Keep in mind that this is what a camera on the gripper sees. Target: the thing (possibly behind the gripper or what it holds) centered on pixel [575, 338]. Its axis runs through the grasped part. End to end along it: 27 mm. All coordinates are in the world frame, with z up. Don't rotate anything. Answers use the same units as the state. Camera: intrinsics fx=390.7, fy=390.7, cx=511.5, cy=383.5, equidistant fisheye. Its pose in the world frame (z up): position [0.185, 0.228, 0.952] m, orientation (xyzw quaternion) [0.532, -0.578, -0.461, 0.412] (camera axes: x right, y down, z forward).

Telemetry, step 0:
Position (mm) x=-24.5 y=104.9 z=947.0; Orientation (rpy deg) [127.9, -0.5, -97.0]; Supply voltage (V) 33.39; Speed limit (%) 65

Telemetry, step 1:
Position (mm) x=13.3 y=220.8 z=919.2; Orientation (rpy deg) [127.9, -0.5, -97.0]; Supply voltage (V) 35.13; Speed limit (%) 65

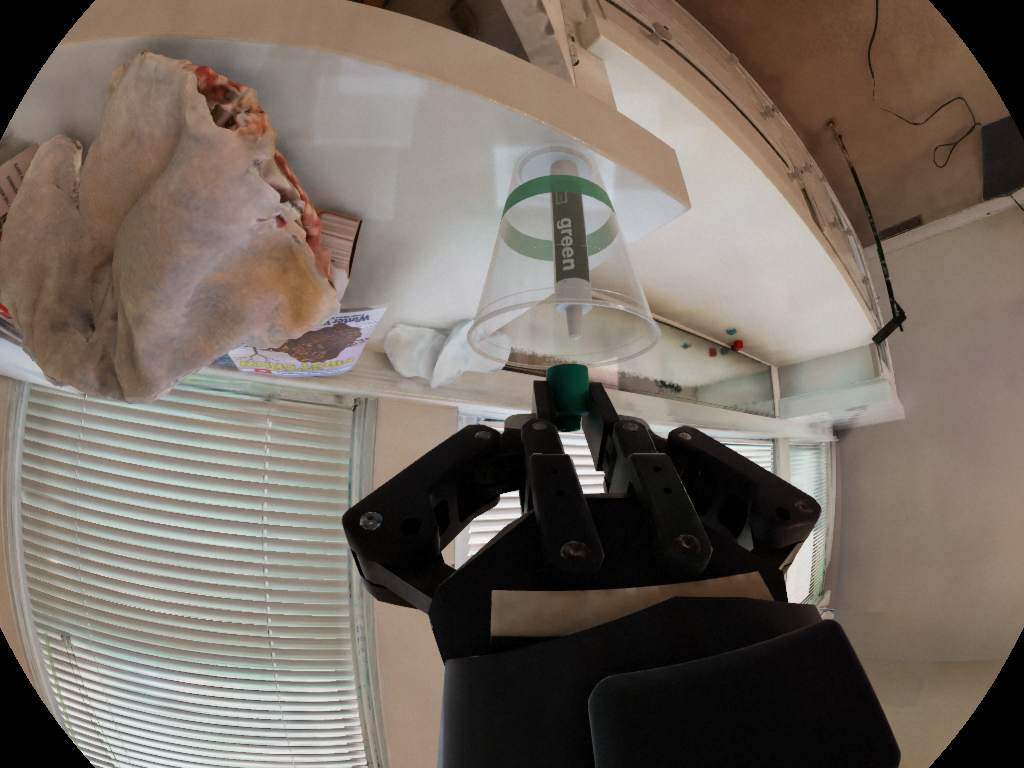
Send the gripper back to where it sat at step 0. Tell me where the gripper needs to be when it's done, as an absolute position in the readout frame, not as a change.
x=-24.5 y=104.9 z=947.0
